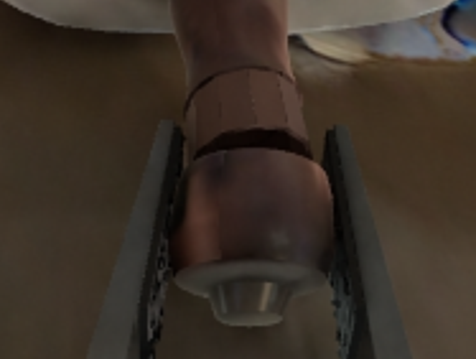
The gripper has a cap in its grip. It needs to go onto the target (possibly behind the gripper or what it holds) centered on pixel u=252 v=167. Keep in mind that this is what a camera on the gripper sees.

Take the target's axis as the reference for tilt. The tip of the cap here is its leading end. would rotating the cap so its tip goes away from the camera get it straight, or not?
yes
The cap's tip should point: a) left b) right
a
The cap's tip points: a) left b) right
b
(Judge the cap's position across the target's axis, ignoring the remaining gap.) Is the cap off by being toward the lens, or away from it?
Toward the lens, 2.3 mm.
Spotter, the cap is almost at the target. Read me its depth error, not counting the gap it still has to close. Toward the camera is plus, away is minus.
+2.3 mm
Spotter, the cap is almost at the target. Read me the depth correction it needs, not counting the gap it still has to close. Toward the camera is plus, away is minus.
-2.3 mm
